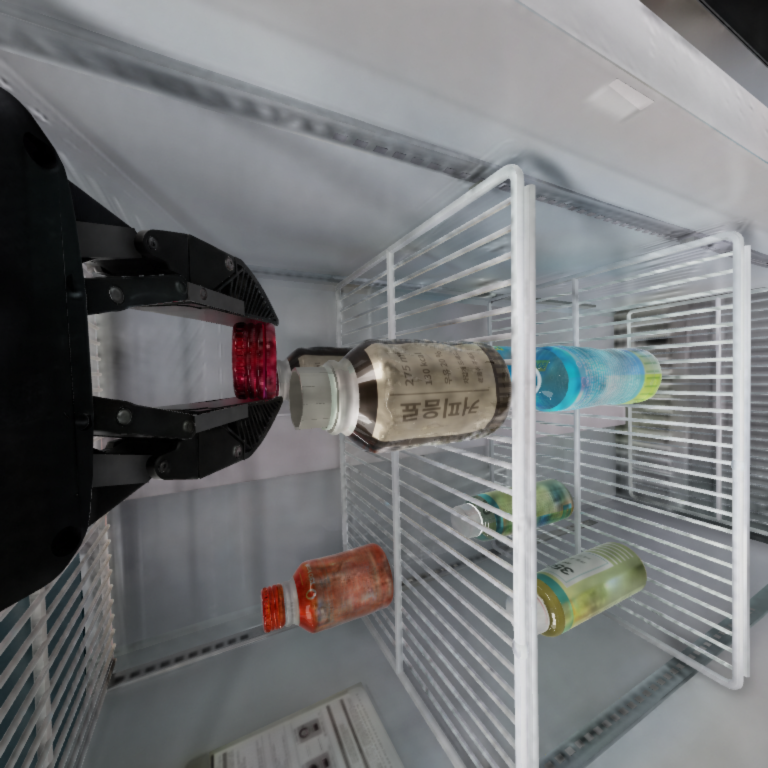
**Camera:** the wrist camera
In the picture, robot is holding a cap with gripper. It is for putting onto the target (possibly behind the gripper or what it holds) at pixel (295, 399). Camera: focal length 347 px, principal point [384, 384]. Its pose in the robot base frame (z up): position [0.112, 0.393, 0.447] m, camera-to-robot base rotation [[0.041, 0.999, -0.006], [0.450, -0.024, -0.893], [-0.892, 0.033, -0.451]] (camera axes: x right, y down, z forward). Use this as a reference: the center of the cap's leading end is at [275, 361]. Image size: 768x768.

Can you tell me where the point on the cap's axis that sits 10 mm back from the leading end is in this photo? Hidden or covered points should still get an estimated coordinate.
[254, 361]
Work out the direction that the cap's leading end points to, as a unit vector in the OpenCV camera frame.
[0.94, -0.02, 0.35]
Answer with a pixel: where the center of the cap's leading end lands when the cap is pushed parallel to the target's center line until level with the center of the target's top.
[294, 361]
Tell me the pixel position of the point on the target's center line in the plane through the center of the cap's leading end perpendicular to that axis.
[276, 400]
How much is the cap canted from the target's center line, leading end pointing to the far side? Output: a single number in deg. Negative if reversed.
-6.1
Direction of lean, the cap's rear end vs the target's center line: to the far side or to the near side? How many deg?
6.1° to the far side
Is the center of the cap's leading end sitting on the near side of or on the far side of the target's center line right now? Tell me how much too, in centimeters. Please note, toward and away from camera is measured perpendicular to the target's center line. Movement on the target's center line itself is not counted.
Unclear from this view: somewhere between 0.50 cm to the near side and 0.50 cm to the far side. I'd look again from closer, or from another side.
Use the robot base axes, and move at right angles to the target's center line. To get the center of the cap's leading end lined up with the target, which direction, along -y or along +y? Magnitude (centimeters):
Hard to tell from this view: probably between 0.50 cm -y and 0.60 cm +y. A closer look or another angle would help.
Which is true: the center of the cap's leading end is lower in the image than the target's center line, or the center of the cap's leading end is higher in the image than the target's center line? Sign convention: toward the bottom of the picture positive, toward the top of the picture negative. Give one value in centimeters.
-1.97
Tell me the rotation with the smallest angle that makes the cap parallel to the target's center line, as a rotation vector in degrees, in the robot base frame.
[-6, 1, 0]
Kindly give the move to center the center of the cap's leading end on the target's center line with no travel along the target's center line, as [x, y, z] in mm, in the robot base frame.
[19.7, -0.9, 0.0]
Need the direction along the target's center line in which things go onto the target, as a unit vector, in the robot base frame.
[0.00, 0.00, -1.00]
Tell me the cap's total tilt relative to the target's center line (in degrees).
6.2
